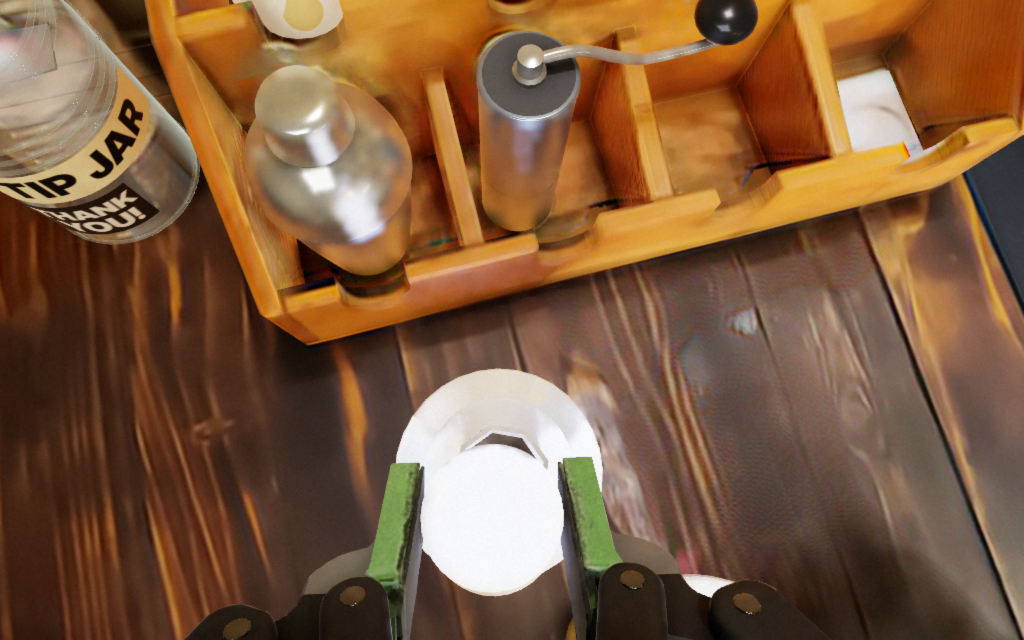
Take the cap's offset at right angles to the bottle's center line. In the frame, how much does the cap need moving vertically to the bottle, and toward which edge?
13.4 mm, toward the top edge

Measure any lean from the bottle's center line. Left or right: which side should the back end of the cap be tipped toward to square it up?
Right

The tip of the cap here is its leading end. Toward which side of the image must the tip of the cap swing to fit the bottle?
Left

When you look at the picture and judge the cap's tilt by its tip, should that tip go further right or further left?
The tip should go further left.

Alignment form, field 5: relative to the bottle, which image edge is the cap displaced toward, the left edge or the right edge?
Left edge

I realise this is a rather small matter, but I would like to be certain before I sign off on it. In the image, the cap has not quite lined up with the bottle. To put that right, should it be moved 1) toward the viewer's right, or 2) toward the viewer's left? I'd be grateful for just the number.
1

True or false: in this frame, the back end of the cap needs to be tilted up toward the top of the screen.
False
